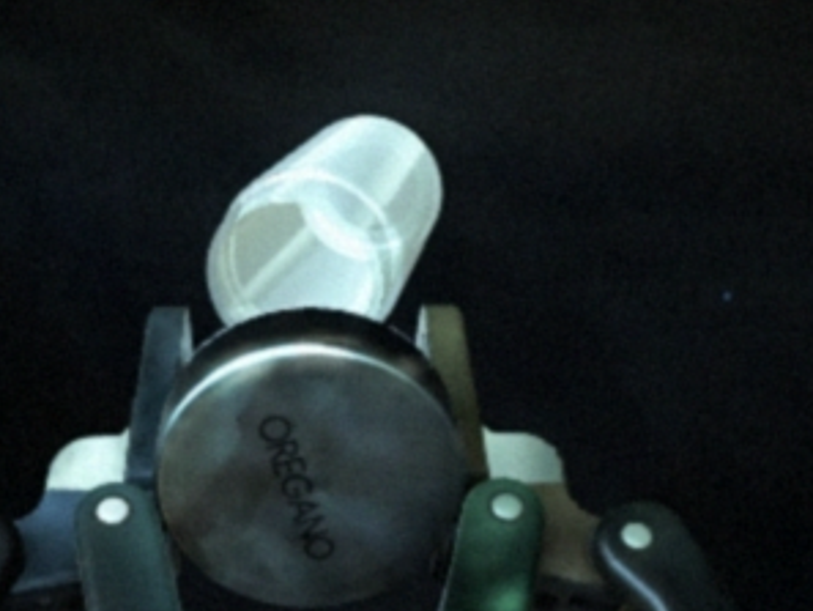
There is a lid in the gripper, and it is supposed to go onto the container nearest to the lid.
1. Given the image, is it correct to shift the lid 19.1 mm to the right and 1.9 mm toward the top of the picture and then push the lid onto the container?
No. That move goes the wrong way. Tilt the lid's back end 15 degrees to the left and 2 degrees toward the top of the picture, pivoting on its leading end. Shift the lid 19.1 mm to the left and 1.9 mm toward the top of the picture. Then slide it straight on.
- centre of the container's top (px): (292, 280)
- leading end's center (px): (308, 439)
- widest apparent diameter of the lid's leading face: 293 px
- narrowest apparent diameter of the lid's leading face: 250 px
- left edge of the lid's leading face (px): (161, 440)
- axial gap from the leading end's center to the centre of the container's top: 63.1 mm
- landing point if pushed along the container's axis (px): (382, 297)
